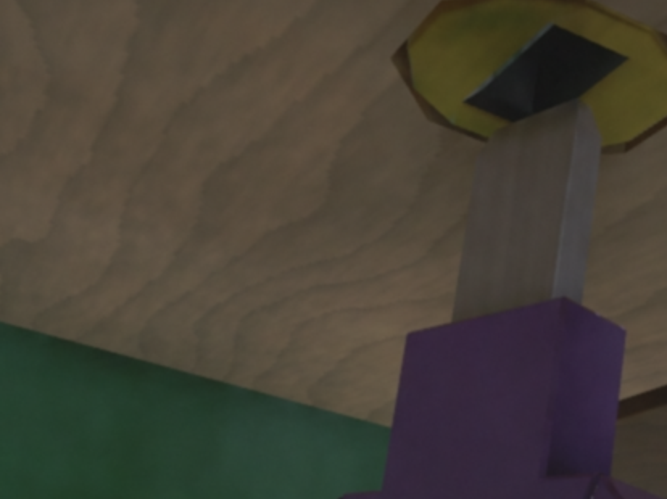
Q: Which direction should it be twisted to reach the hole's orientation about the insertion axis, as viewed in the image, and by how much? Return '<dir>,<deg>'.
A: counterclockwise,16
